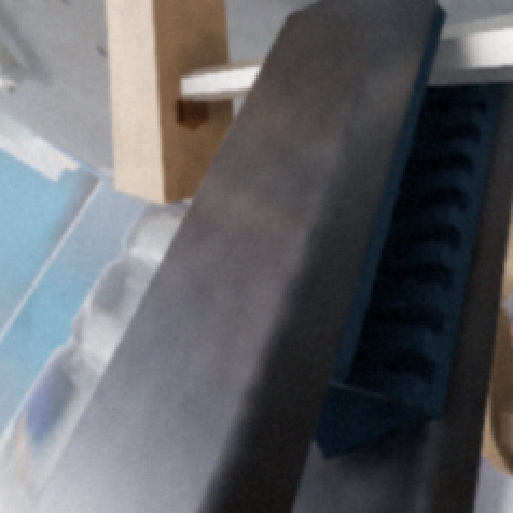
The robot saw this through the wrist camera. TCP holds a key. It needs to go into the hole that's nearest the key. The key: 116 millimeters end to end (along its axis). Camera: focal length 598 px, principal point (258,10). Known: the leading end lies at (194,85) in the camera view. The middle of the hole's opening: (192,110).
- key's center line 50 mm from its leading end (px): (326,66)
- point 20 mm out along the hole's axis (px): (233,109)
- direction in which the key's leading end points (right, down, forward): [-0.50, 0.17, 0.85]
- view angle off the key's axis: 24.4°
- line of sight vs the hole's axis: 24.2°
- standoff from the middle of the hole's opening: 3.3 mm
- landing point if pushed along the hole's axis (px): (188,86)
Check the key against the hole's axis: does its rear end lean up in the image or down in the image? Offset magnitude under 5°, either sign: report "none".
none
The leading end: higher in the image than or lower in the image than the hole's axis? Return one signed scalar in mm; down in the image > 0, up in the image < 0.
-5.6
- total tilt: 0.9°
